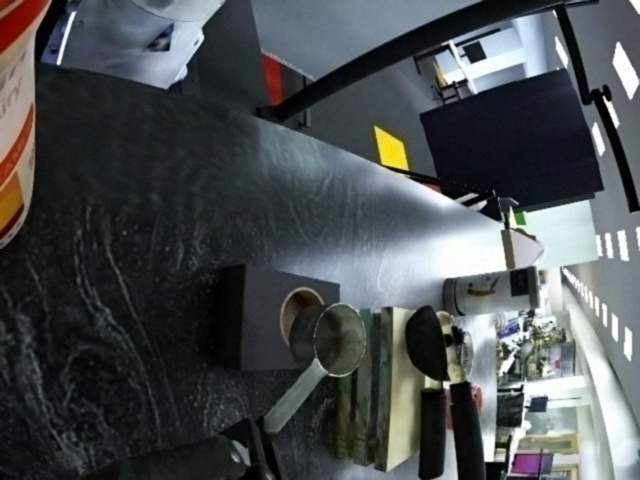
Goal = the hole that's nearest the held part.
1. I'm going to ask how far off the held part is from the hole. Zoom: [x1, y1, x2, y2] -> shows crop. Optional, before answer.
[210, 250, 400, 440]
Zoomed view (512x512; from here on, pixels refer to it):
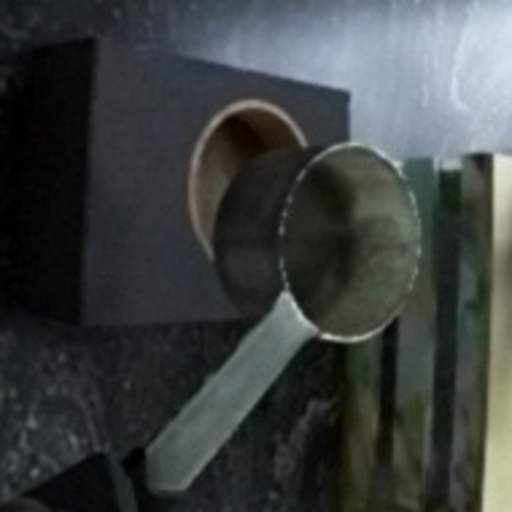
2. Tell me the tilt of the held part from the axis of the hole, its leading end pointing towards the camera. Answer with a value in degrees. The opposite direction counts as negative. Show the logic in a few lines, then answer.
If it were straight, the held part would be seen about 48° from end-on
It's seen about 41° from end-on
Its back end leans 48 - 41 = 7° nearer to the camera, so its leading end points further from the camera
Answer: -7
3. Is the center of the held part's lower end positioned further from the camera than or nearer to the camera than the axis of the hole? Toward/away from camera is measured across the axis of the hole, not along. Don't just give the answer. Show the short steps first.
Leading end at (280, 239), hole at (257, 190)
Gap along the axis ≈ 29.7 mm
Pushed straight in, it lands at (194, 234)
Its miss has a component of 61.4 px nearer to the camera
Scale that way ≈ 2.73 px/mm
Offset = 61.4 / 2.73 = 22.5 mm
Answer: Nearer
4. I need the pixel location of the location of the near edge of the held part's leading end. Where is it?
(208, 239)
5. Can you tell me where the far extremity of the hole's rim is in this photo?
(311, 192)
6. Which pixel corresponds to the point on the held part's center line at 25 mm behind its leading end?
(359, 242)
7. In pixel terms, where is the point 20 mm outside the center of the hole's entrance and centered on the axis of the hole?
(312, 190)
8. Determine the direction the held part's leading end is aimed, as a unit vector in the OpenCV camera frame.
[-0.67, 0.21, 0.72]
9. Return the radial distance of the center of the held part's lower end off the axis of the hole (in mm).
25.7 mm
